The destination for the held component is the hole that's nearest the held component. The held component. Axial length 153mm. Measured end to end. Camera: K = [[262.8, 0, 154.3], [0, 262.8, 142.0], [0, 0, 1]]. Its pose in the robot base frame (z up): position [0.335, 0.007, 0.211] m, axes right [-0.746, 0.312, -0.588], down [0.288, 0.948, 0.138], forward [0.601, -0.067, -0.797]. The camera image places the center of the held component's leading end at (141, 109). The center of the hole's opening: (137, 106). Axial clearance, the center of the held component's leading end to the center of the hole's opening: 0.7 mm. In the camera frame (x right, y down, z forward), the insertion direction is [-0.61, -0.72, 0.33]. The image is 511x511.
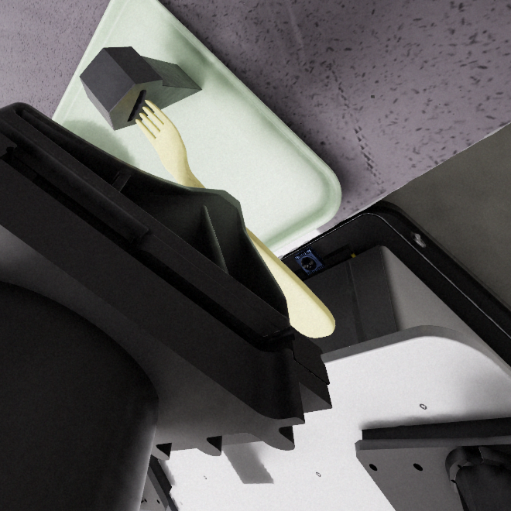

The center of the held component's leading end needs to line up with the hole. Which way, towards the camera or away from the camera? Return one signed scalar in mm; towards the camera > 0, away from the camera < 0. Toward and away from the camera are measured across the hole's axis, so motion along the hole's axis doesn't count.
7
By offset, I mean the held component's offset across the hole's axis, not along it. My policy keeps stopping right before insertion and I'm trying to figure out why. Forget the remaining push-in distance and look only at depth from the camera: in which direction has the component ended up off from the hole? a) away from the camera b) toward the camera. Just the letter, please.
a
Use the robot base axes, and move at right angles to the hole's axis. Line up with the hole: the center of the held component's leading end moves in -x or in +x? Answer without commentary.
-x
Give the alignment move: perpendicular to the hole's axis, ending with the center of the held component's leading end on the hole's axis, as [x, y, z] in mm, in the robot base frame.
[-2.8, -1.4, 5.9]
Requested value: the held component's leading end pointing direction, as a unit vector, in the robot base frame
[0.45, -0.89, 0.00]
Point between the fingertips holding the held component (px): (219, 205)
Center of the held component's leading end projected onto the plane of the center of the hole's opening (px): (141, 109)
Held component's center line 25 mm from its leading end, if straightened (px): (164, 136)
